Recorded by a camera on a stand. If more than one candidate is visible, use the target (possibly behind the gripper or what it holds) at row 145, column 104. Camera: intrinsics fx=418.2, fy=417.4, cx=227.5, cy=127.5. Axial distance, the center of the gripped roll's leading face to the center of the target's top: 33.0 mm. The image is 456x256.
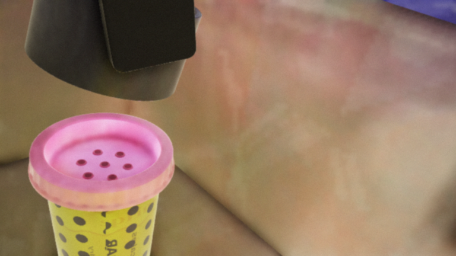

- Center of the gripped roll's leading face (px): x=104, y=66
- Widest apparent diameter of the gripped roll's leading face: 156 px
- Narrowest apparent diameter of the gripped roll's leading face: 51 px
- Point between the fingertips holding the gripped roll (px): x=132, y=34
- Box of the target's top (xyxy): [29, 111, 172, 188]
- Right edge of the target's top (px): x=173, y=143
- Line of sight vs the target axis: 56°
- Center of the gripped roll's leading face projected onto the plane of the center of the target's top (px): x=105, y=153

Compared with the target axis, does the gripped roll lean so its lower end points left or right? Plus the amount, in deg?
Left, 15°

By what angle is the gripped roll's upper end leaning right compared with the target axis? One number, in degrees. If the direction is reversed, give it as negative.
15

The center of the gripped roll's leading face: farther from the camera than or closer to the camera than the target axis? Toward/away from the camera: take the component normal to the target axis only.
Closer

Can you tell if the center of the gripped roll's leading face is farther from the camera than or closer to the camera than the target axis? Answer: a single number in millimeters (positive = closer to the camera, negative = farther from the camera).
5.4

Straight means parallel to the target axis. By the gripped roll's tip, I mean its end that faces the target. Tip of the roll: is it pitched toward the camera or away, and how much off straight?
Toward, 3°
